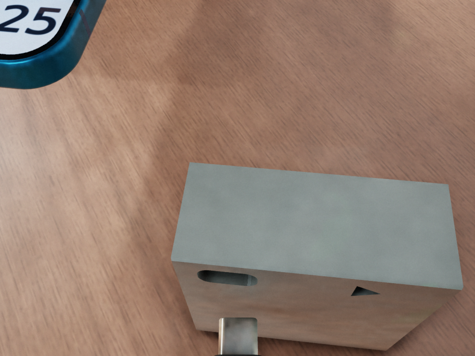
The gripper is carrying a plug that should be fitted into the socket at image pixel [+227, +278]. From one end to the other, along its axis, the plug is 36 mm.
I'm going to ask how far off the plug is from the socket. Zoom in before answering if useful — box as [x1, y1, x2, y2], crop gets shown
[170, 216, 310, 356]
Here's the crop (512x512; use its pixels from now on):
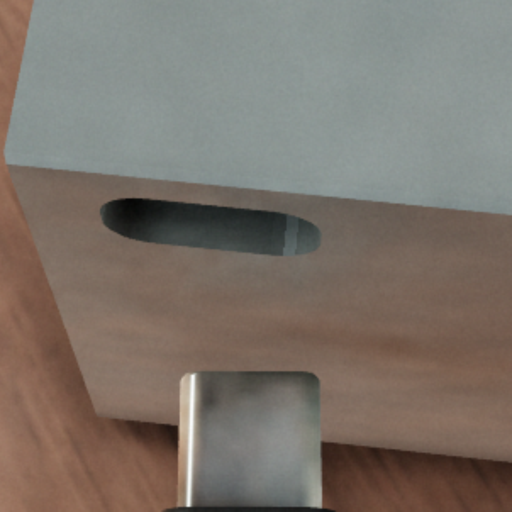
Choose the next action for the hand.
Tilt the plug's rear end 6° to the left, pivoting on its leading end. Shift the plug 3.2 mm to the left and 14.0 mm toward the viewer. Then guide it straight in.
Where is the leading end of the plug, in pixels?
[250, 375]
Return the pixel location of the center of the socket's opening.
[210, 227]
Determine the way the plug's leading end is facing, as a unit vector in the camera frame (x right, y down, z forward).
[0.01, -0.85, 0.53]
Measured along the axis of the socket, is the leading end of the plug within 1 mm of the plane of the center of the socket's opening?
No
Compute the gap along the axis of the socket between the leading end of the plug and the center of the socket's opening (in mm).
3.9
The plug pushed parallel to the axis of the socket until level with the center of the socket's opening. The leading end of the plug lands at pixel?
[257, 311]
